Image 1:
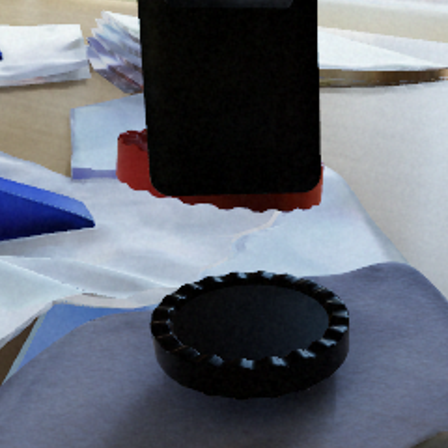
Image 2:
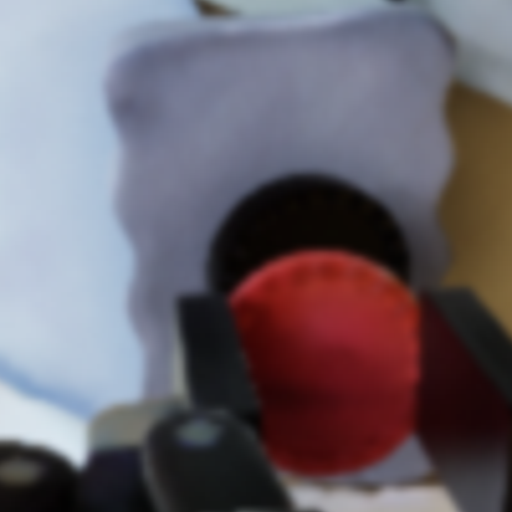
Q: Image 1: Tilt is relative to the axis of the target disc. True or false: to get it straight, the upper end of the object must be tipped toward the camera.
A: True
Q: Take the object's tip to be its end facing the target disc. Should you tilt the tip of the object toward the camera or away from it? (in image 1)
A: away
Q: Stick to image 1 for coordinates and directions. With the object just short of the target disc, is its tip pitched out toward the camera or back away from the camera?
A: Out toward the camera
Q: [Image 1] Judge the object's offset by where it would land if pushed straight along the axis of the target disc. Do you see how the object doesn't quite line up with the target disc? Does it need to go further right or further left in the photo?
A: It needs to go further right.
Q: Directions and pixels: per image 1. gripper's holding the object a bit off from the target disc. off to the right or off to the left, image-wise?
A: to the left
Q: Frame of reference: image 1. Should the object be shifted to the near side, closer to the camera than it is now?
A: Yes
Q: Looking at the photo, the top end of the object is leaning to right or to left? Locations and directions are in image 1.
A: right
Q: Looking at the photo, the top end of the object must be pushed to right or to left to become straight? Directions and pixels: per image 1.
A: left
